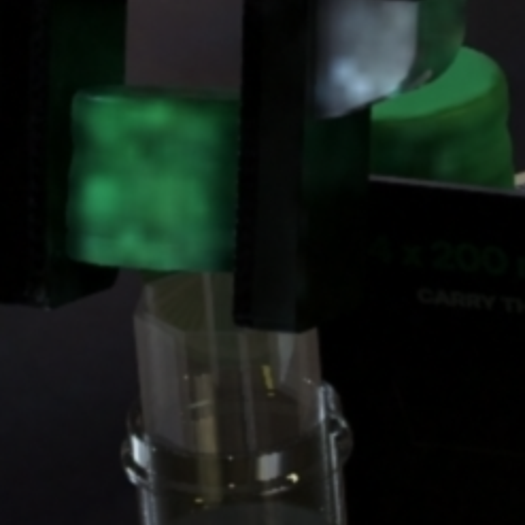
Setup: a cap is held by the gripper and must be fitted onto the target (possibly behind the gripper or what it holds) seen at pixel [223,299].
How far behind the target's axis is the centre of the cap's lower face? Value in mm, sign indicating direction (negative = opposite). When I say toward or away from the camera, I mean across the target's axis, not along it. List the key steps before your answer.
Bottom at [179, 261], target at [223, 299]
Gap along the axis ≈ 4.8 mm
Pushed straight on, it lands at [183, 301]
Its miss has a component of 1.8 px away from the viewer
Scale that way ≈ 3.79 px/mm
Offset = 1.8 / 3.79 = 0.5 mm
=> 0.5
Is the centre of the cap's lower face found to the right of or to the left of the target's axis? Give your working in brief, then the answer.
Bottom at [179, 261], target at [223, 299]
Gap along the axis ≈ 4.8 mm
Pushed straight on, it lands at [183, 301]
Its miss has a component of 40.5 px to the left
Scale that way ≈ 9.04 px/mm
Offset = 40.5 / 9.04 = 4.5 mm
=> left
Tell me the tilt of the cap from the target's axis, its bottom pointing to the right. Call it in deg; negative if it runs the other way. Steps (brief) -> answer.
Bottom at [179, 261]
10 mm back along its center line: [183, 170]
If it were straight, that would be at [172, 178]
The difference has a component of 12.0 px to the right
At about 9.11 px/mm, that's 12.0 / 9.11 = 1.3 mm
Its tail end leans asin(1.3 / 10) = 7° that way, so its bottom points to the left
=> -7
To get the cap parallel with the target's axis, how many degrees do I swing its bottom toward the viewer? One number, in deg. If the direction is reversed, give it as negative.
-19
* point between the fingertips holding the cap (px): [174, 308]
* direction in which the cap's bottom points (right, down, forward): [-0.04, 0.99, 0.13]
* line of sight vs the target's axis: 65°
